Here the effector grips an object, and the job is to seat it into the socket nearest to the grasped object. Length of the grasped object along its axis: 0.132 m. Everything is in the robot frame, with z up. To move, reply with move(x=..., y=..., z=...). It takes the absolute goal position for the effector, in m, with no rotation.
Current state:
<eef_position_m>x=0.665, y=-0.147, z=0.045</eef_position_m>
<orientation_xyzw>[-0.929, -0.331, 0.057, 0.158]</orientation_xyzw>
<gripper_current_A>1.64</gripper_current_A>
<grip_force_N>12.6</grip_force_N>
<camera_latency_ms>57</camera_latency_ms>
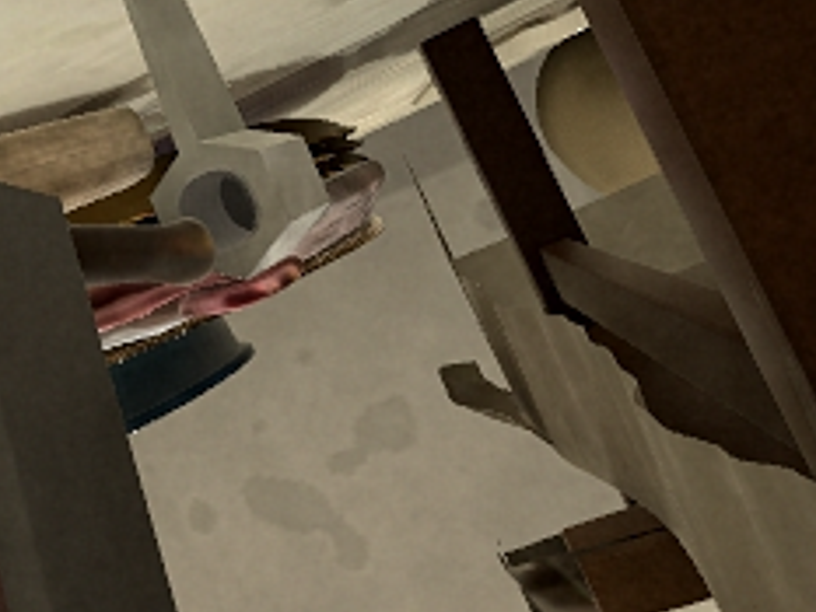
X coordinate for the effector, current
0.665
